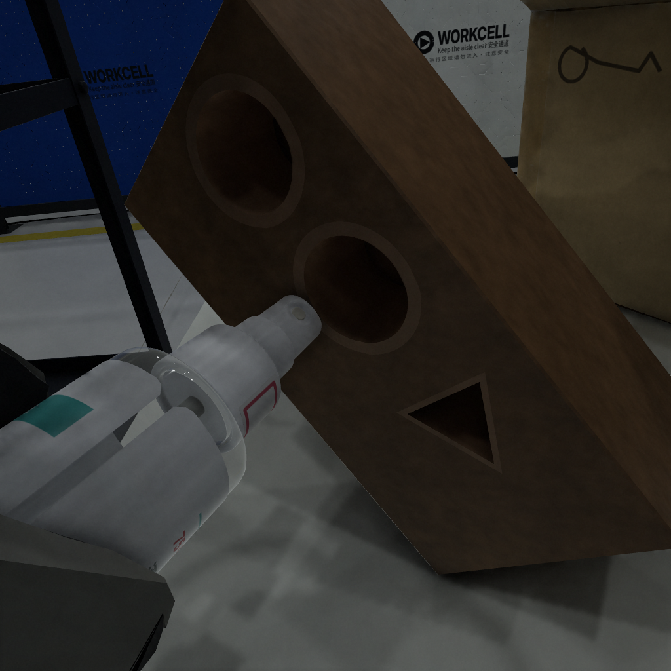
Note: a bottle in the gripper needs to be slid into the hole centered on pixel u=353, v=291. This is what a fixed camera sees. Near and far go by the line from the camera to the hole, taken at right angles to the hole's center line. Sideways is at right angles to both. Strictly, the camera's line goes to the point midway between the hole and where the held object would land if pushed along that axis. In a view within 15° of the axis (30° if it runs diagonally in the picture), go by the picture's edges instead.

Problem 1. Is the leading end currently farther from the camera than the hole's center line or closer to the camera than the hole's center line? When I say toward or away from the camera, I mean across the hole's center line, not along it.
farther

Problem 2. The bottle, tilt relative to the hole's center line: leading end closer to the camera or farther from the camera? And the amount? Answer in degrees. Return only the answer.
closer, 1 deg
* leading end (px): (301, 316)
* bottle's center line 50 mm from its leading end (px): (174, 423)
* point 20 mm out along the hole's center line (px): (312, 328)
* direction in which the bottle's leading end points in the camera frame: [0.52, -0.50, 0.69]
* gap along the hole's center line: 2.3 mm
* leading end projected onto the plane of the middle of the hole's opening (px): (306, 312)
